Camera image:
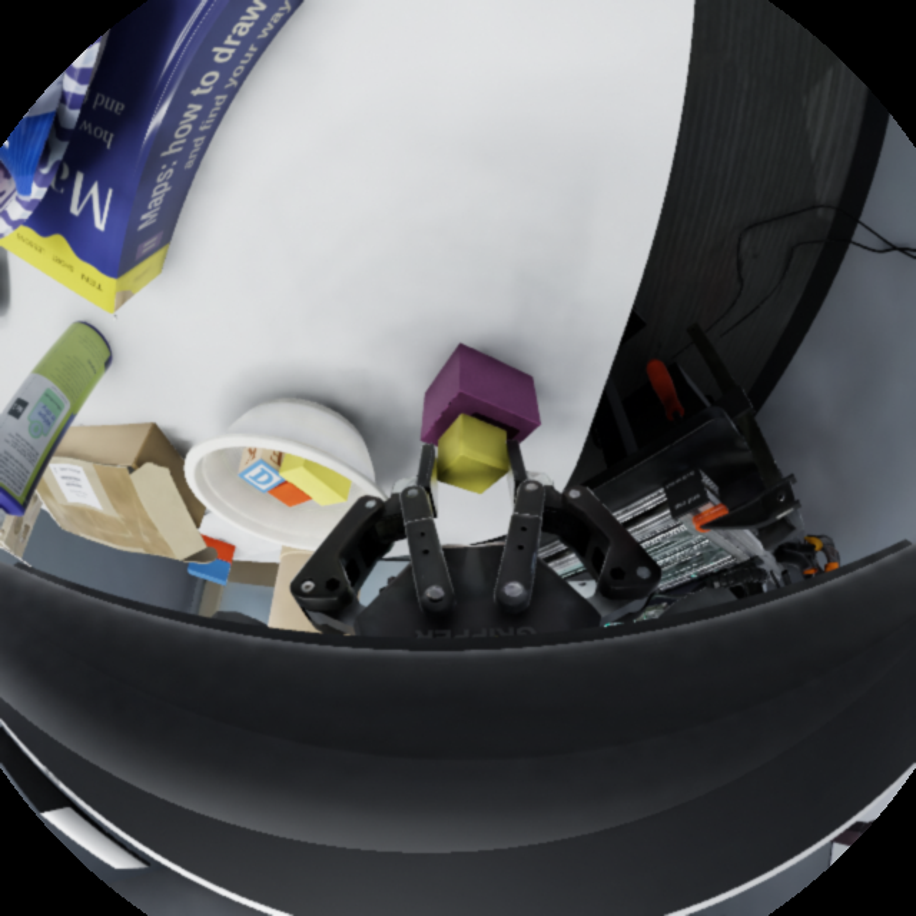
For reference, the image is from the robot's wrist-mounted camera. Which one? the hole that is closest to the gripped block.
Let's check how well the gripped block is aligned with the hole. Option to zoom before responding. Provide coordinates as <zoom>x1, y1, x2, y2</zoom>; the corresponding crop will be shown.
<zoom>390, 360, 570, 540</zoom>
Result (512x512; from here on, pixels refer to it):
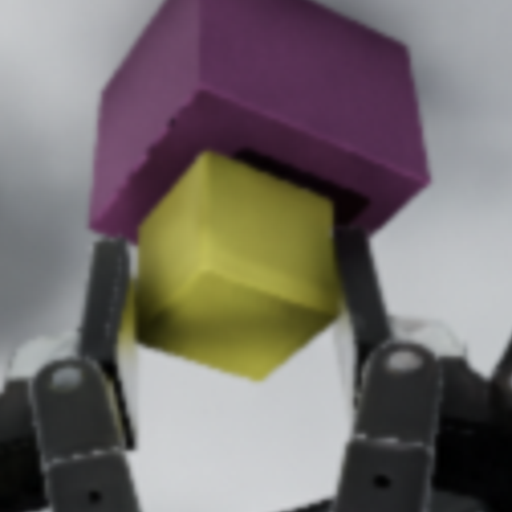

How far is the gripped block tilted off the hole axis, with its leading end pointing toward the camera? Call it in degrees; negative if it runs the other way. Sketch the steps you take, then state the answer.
If it were straight, the gripped block would be seen about 50° from end-on
It's seen about 51° from end-on
Its back end leans 51 - 50 = 1° away from the camera, so its leading end points toward the camera
Answer: 1

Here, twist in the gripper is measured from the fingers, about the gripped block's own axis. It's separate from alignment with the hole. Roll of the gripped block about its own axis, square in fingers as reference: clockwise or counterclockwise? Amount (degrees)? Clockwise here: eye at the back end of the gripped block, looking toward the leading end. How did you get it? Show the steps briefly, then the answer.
Across its leading end, its midline runs from (169, 187) to (295, 235)
Square in the fingers, that would run from (161, 213) to (308, 210)
So it's rolled about 34° clockwise
Answer: Clockwise, 34 degrees

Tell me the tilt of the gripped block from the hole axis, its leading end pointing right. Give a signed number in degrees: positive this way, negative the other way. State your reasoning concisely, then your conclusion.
Leading end at (234, 212)
20 mm back along its center line: (234, 296)
If it were straight, that would be at (235, 296)
The difference has a component of 1.3 px left
At about 5.41 px/mm, that's 1.3 / 5.41 = 0.2 mm
Its back end leans asin(0.2 / 20) = 1° that way, so its leading end points right
Answer: 1

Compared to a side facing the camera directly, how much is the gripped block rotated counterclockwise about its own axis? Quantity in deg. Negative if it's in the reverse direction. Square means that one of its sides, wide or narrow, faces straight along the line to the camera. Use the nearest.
-31

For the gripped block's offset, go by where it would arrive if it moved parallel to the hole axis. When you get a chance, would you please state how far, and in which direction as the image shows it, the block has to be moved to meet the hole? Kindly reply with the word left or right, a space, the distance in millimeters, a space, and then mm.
right 7.0 mm

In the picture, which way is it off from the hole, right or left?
left
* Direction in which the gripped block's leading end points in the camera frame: [0.02, -0.81, 0.58]
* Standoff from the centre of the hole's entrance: 1.4 mm
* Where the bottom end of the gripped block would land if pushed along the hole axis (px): (234, 206)
